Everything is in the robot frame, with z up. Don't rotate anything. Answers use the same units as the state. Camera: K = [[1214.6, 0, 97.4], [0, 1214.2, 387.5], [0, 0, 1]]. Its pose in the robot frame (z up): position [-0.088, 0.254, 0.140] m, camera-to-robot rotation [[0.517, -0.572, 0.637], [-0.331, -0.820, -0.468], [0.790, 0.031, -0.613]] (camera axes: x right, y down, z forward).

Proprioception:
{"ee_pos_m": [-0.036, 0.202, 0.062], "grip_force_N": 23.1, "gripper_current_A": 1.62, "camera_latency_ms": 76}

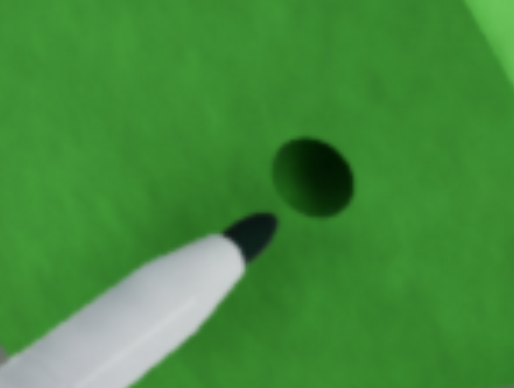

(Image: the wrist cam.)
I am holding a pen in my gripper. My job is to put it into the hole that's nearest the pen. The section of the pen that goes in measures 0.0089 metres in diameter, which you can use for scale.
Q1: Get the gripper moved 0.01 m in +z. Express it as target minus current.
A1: [0.000, 0.000, 0.010]

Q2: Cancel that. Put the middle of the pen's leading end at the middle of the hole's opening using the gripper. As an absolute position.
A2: [-0.032, 0.204, 0.065]

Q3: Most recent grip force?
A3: 23.1 N
